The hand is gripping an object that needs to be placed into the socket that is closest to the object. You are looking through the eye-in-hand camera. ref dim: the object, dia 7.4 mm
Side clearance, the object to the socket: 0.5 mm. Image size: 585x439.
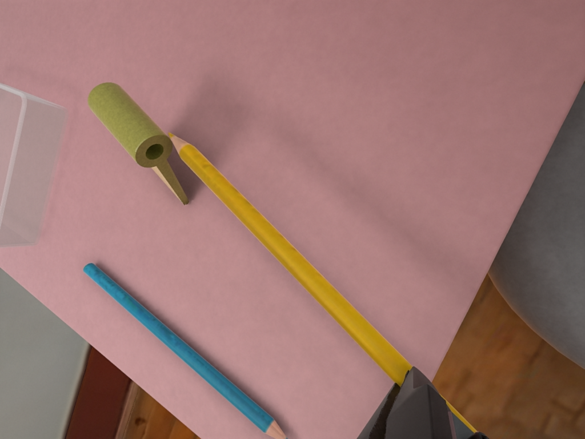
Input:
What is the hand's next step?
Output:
Shift the object 10 mm to the left and 4 mm further from the camera. Then guide it straight in.
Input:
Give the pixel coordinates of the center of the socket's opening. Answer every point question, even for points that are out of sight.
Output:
[154, 151]
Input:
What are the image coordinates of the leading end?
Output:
[168, 133]
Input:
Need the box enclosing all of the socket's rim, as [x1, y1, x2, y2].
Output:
[145, 143, 163, 159]
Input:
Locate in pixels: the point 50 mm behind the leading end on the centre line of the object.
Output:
[243, 209]
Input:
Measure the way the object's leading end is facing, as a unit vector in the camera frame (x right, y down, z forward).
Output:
[-0.68, -0.66, 0.31]
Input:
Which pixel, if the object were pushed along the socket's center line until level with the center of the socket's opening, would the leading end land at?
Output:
[168, 132]
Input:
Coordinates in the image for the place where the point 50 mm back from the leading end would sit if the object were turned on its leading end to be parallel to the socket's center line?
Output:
[242, 210]
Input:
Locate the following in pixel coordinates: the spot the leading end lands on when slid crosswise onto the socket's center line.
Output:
[155, 152]
